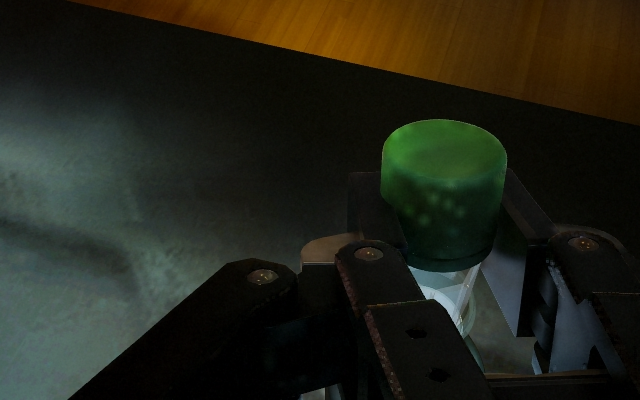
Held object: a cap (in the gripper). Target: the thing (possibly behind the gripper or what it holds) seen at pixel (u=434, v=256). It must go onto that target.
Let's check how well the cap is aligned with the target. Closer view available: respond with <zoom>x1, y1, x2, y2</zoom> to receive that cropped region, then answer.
<zoom>300, 100, 570, 370</zoom>
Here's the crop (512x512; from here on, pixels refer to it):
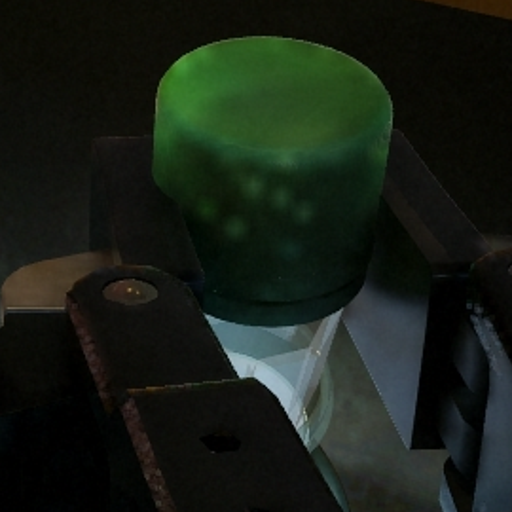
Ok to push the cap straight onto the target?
No. Tilt the cap's back end 6 degrees to the right and 16 degrees toward the viewer, pivoting on its leading end. Then slide it straight on.
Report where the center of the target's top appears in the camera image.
(255, 296)
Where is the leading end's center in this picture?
(257, 257)
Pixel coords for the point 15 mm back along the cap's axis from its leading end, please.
(268, 150)
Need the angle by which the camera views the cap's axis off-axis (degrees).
52
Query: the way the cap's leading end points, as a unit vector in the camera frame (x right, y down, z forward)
[0.01, 0.81, 0.59]
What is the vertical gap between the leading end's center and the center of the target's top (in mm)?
5.6
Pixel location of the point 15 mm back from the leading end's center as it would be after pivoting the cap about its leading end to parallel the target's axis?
(276, 178)
